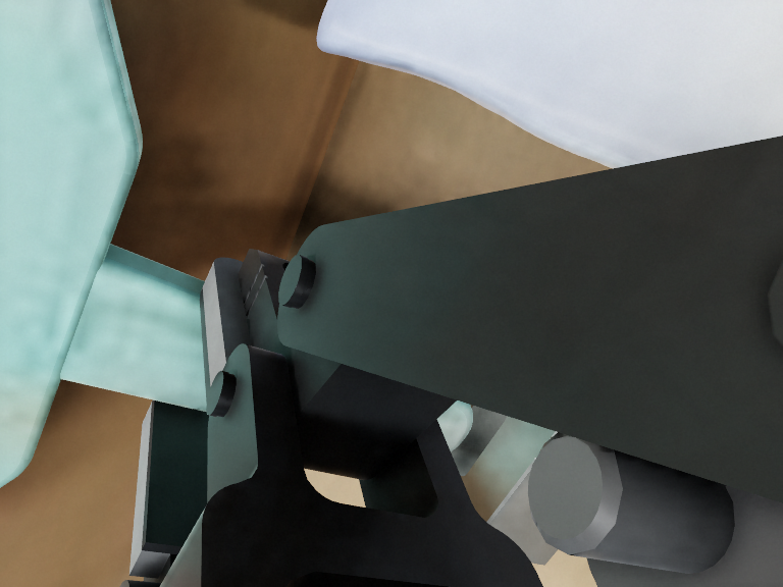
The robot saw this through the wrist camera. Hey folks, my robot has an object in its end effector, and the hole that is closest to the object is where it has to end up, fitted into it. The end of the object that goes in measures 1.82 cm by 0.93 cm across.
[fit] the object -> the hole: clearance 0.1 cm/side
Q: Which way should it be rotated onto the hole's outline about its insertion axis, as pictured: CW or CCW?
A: CW
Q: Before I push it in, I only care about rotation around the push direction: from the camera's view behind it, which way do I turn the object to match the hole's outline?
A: Clockwise
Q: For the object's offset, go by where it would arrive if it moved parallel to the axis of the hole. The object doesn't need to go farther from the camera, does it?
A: No, it doesn't.
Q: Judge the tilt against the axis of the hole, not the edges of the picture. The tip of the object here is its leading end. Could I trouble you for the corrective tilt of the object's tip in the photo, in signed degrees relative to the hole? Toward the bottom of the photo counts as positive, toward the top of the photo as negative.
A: -2°
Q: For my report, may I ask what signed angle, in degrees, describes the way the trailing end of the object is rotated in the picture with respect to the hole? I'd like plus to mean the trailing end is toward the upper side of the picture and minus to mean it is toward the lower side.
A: +2°
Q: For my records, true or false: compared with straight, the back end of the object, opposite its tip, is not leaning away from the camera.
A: True
